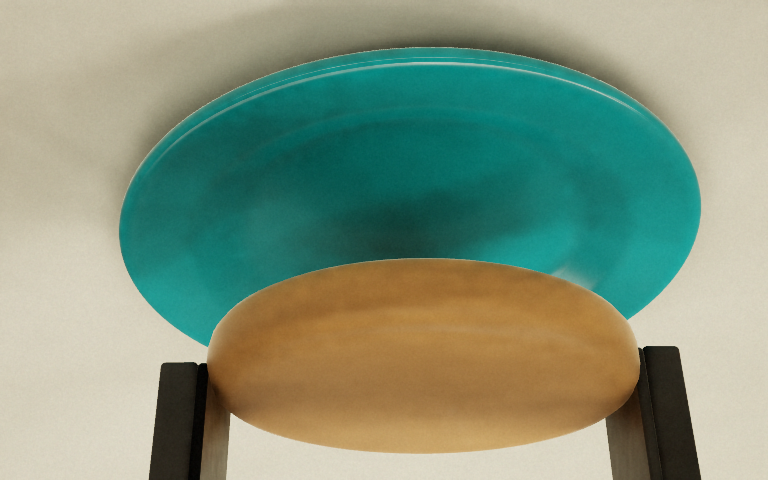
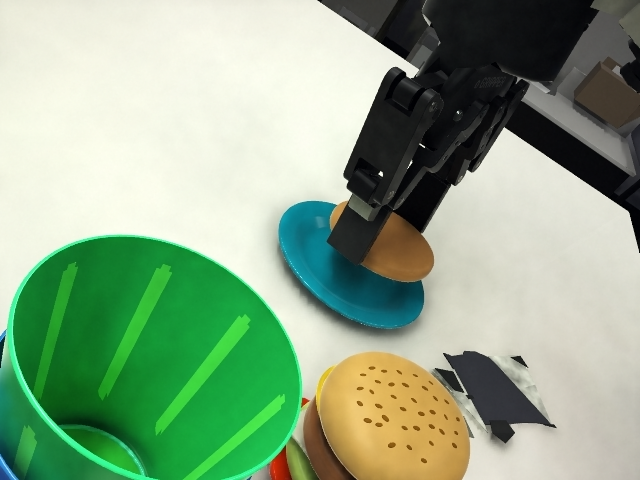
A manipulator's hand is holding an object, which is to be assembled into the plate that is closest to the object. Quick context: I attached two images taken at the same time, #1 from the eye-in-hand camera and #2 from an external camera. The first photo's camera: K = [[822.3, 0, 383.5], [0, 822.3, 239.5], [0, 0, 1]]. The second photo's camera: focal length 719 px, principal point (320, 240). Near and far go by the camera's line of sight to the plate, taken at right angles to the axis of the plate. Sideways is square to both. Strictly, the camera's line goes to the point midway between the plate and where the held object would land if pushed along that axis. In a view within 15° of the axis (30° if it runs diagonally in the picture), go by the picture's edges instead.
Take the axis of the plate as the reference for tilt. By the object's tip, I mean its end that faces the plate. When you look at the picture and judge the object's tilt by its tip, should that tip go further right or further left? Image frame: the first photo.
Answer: The tip should go further left.
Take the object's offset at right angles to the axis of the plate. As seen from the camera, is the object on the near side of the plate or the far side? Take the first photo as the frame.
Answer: near
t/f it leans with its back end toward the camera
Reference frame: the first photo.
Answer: false
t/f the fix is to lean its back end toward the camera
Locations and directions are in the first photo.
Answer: true
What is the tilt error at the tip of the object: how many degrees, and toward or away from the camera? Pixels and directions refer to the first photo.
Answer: 6° toward the camera
